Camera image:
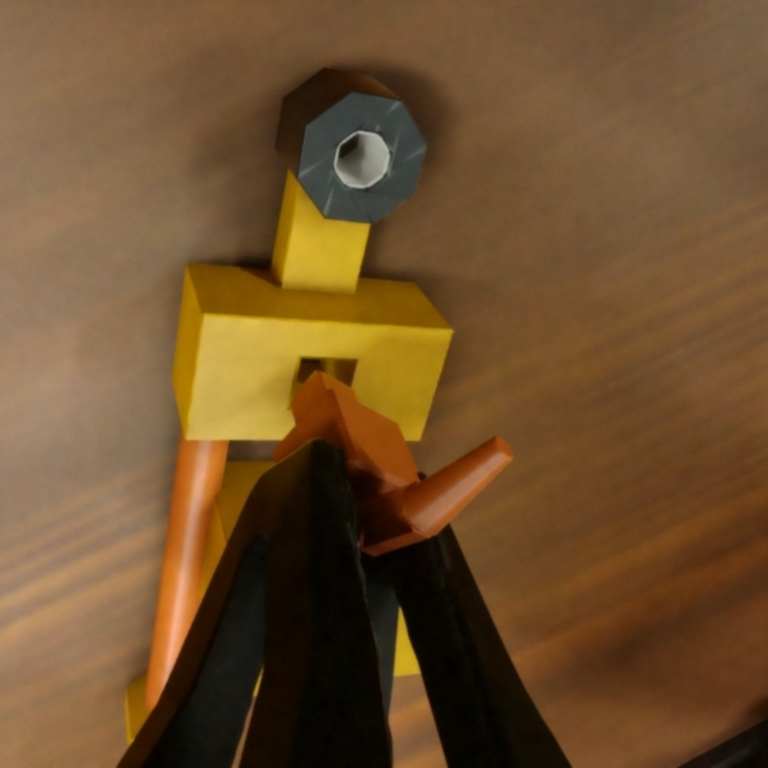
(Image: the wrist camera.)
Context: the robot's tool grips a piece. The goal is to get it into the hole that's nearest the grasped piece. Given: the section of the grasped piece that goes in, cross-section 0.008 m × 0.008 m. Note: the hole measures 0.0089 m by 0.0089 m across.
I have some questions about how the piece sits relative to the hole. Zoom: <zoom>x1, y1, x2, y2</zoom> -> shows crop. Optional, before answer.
<zoom>180, 280, 420, 520</zoom>
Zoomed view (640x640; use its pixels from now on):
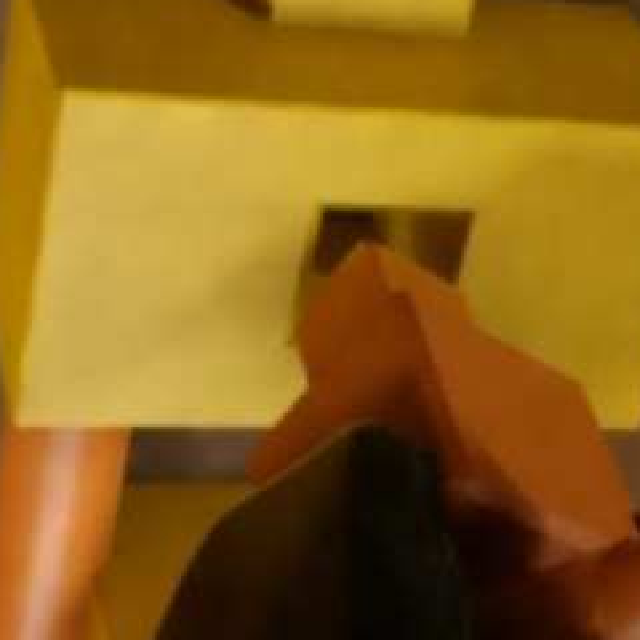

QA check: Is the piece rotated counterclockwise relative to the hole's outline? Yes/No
No

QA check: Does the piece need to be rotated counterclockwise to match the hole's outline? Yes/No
Yes

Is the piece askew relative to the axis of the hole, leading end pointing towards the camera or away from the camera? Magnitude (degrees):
towards, 3°

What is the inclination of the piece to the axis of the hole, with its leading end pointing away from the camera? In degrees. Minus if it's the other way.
-3

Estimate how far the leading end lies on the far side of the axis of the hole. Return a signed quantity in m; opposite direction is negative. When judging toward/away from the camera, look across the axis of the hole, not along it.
-0.0016

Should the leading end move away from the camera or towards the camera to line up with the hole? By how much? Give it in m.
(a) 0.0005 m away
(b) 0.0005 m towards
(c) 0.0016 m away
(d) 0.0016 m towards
c
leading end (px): [370, 285]
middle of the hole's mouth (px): [379, 278]
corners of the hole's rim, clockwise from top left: [321, 210], [464, 217], [434, 342], [294, 339]
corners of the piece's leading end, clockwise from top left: [361, 225], [443, 269], [377, 342], [295, 300]
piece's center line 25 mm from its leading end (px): [460, 559]
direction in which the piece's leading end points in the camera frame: [-0.26, -0.60, 0.76]
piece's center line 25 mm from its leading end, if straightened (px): [486, 527]
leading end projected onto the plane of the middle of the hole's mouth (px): [360, 265]
